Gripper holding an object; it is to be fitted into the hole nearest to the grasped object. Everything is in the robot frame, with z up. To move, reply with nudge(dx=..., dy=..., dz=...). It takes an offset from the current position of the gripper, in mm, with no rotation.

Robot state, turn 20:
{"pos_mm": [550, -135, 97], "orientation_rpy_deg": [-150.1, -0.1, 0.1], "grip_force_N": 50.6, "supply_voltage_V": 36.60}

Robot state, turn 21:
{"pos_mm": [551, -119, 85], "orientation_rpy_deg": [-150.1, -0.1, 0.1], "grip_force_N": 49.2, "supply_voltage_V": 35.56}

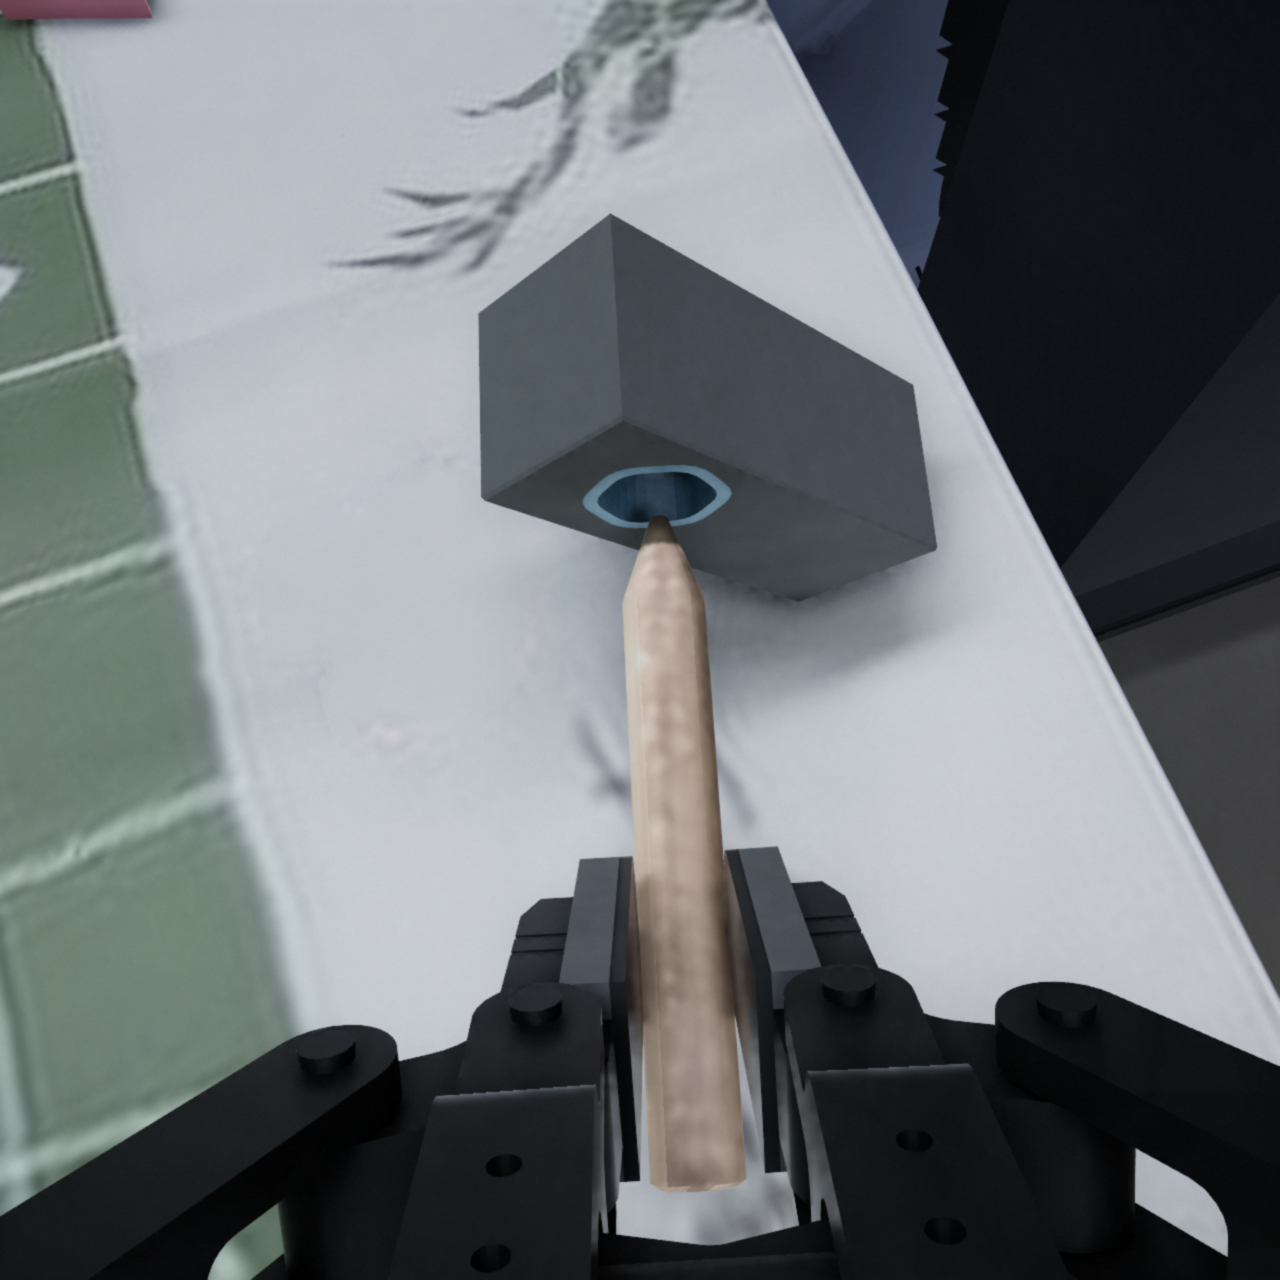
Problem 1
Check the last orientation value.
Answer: [-150.1, -0.1, 0.1]
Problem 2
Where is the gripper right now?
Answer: [551, -119, 85]
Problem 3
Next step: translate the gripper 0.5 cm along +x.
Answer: nudge(dx=5, dy=0, dz=0)
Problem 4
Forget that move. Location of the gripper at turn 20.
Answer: [550, -135, 97]
